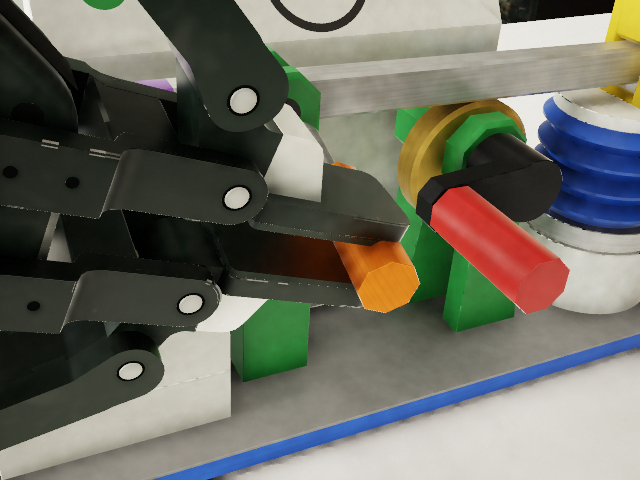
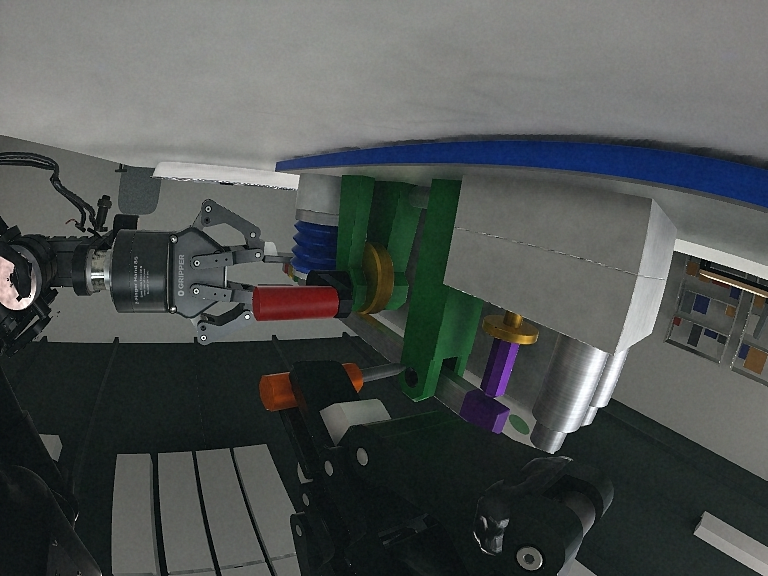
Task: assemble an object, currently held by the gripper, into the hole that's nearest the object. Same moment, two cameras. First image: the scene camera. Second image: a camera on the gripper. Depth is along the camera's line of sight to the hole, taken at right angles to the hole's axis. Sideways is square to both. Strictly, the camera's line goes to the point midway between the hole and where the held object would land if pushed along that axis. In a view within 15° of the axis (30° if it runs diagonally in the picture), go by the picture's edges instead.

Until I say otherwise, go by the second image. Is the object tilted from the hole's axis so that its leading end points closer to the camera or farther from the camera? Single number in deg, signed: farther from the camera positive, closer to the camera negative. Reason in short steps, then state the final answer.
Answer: Leading end at (403, 366)
50 mm back along its center line: (321, 383)
If it were straight, that would be at (311, 380)
The difference has a component of 7.4 px closer to the camera
At about 0.91 px/mm, that's 7.4 / 0.91 = 8.1 mm
Its tail end leans asin(8.1 / 50) = 9° that way, so its leading end points farther from the camera
So: 9

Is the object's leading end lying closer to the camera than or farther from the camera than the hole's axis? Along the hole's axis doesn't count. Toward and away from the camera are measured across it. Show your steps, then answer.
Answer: The second image: leading end at (403, 366), hole at (411, 377)
The first image: leading end at (303, 126), hole at (283, 115)
Let g be the gap along the axis, d the offset away from the second image's camera, and s the offset downward in the second image
s ≈ -6.1 mm
In the second image it looks 2.5 mm out along the axis: 0.79 g + 0.62 d + 0.01 s = 2.5
In the first image it looks 1.9 mm across the axis (right is positive): 0.99 d + 0.15 s = 1.9
Solving: g = 1.0 mm, d = 2.8 mm
So: Farther

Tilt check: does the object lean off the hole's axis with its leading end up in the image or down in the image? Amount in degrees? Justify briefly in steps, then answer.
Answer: Leading end at (403, 366)
50 mm back along its center line: (321, 383)
If it were straight, that would be at (311, 380)
The difference has a component of 4.5 px down in the image
At about 2.36 px/mm, that's 4.5 / 2.36 = 1.9 mm
Its tail end leans asin(1.9 / 50) = 2° that way, so its leading end points up in the image
So: Up, 2°
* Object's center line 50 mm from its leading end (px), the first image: (354, 222)
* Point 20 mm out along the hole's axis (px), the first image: (312, 144)
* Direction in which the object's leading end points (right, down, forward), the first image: [-0.26, -0.57, 0.78]
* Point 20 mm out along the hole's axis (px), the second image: (377, 384)
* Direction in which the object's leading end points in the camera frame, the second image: [0.71, 0.01, 0.70]
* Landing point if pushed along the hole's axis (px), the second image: (405, 366)
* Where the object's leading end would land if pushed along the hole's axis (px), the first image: (301, 124)
